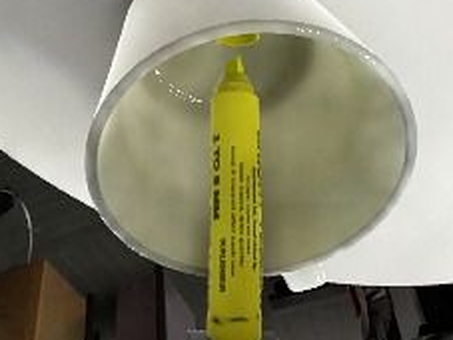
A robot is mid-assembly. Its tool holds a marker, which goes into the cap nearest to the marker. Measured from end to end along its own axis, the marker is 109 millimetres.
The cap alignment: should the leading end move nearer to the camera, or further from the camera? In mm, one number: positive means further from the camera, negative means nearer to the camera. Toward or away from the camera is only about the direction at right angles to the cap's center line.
-2.2
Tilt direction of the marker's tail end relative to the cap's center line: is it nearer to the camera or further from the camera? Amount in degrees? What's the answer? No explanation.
Nearer, 2°
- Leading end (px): (234, 56)
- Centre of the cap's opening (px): (235, 37)
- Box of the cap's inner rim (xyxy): [213, 28, 256, 45]
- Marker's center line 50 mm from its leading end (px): (237, 197)
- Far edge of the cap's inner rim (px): (235, 45)
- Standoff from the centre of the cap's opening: 6.7 mm
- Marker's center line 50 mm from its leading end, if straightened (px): (236, 198)
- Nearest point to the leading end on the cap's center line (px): (235, 54)
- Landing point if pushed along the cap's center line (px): (234, 40)
